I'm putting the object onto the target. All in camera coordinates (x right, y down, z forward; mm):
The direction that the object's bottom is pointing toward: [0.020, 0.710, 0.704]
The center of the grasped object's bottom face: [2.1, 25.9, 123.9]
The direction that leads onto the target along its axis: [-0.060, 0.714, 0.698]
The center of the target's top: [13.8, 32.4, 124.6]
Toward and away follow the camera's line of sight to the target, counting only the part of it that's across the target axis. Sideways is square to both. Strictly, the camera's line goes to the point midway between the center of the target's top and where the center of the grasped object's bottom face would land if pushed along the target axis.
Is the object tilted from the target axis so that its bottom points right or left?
right

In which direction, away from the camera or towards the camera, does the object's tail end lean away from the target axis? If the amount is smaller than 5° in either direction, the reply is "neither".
neither

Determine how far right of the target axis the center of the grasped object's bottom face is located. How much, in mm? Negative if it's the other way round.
-13

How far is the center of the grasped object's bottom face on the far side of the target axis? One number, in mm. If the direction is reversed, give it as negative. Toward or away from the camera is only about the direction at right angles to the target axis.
1
